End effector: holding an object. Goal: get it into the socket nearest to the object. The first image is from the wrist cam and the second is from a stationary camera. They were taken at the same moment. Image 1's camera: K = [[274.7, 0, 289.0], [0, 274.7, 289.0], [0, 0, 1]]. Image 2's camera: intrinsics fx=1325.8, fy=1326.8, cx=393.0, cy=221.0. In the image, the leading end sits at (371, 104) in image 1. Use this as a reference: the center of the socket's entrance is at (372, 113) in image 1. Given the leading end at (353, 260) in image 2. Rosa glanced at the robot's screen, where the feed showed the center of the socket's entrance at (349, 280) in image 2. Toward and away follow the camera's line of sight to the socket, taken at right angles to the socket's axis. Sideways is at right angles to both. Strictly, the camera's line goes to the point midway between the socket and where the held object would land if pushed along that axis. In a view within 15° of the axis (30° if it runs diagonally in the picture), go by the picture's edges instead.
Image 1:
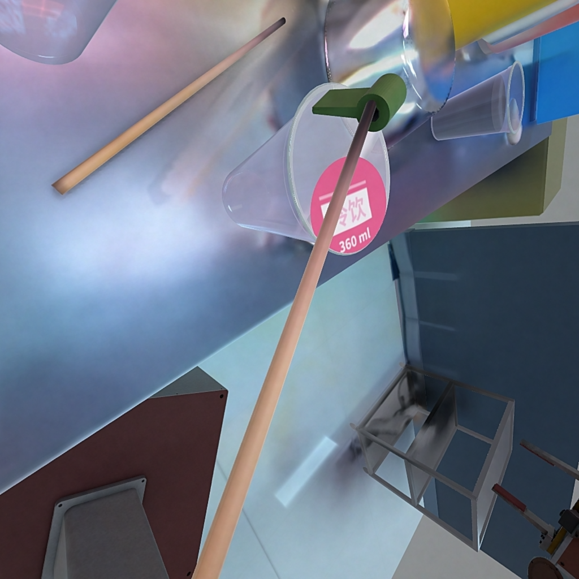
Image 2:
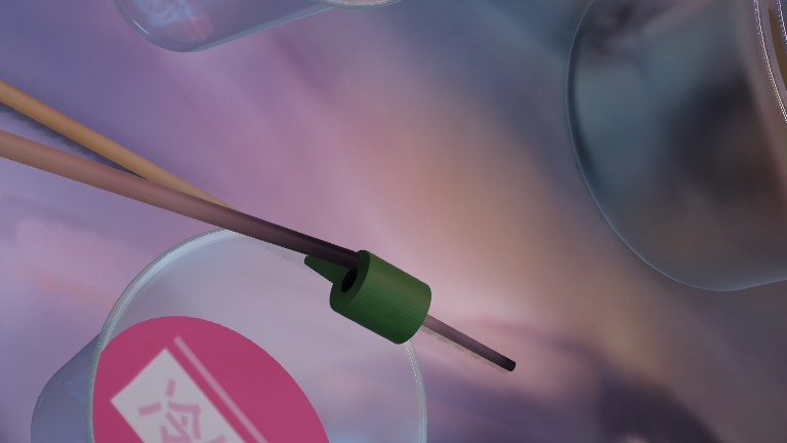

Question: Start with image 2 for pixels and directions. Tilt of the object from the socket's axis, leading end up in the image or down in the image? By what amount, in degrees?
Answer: 8.8° up
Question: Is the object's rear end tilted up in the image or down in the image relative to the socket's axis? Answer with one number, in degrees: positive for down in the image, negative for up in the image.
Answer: 8.8
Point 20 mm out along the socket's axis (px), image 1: (352, 137)
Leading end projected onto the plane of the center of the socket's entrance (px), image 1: (372, 102)
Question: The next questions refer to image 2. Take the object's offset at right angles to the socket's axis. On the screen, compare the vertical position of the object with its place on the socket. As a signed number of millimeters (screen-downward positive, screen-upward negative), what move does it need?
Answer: +5 mm
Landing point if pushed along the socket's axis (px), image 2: (358, 263)
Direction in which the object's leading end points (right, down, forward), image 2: [0.76, 0.28, 0.58]
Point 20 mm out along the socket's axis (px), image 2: (283, 244)
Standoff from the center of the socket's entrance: 2 mm
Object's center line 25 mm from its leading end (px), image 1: (357, 144)
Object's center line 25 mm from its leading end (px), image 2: (271, 233)
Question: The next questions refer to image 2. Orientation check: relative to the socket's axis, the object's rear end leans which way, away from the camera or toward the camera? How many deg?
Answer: 11.7° toward
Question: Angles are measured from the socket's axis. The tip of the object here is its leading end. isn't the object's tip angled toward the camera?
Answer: no
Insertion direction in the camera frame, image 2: [0.79, 0.46, 0.41]
